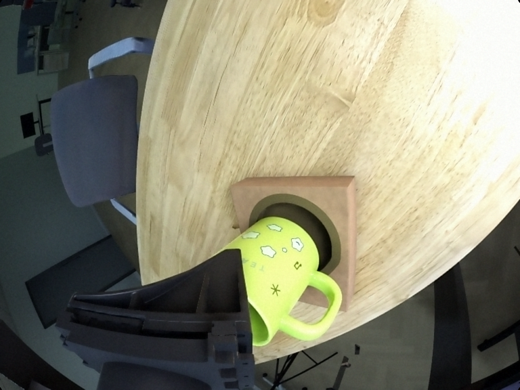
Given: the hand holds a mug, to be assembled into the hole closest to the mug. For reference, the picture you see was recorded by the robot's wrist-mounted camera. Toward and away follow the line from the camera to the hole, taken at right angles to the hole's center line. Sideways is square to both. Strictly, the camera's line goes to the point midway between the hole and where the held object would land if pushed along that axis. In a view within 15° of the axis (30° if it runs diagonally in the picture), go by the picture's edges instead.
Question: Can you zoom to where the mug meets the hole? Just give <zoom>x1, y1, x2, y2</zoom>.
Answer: <zoom>230, 170, 380, 320</zoom>
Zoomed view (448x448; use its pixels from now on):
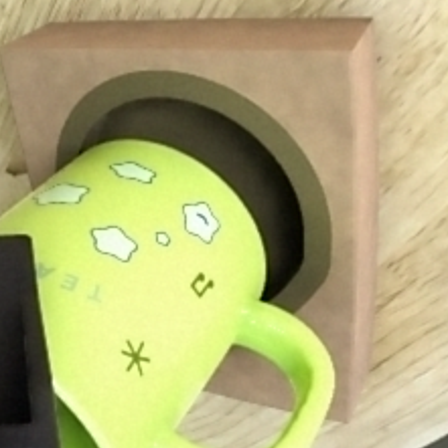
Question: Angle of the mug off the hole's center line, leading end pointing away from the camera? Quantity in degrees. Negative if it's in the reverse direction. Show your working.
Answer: If it were straight, the mug would be seen about 45° from end-on
It's seen about 46° from end-on
Its rear end leans 46 - 45 = 1° away from the camera, so its leading end points toward the camera
So: -1
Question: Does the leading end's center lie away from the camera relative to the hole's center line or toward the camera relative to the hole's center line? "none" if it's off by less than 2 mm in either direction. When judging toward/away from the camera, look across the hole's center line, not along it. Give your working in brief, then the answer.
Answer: Leading end at x=159, y=240, hole at x=183, y=215
Gap along the axis ≈ 3.1 mm
Pushed straight in, it lands at x=163, y=235
Its miss has a component of 28.6 px away from the camera
Scale that way ≈ 2.03 px/mm
Offset = 28.6 / 2.03 = 14.1 mm
So: Away
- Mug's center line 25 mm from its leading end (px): x=123, y=280
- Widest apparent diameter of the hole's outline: 252 px
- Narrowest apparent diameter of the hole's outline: 188 px
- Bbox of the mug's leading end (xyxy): [65, 138, 266, 328]
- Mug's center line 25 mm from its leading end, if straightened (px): x=123, y=280
